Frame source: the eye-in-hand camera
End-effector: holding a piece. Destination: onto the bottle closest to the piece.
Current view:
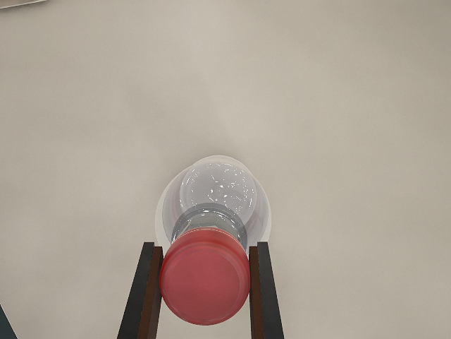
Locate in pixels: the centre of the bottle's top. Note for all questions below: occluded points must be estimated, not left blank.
(206, 255)
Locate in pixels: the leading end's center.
(206, 266)
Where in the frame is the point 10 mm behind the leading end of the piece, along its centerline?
(205, 276)
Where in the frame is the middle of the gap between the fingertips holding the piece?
(206, 259)
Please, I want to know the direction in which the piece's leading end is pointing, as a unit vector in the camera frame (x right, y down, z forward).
[0.00, -0.14, 0.99]
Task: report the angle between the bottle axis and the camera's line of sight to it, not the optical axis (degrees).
15
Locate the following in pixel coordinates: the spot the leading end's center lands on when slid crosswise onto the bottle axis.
(205, 258)
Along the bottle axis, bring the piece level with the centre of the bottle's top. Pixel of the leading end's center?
(207, 263)
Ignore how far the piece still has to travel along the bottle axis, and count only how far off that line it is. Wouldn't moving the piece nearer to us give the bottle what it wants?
Yes
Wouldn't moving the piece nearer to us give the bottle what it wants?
Yes
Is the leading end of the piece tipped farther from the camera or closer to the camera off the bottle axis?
Closer
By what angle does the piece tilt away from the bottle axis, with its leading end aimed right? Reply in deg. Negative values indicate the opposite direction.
-1
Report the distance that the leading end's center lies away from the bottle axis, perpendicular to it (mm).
3
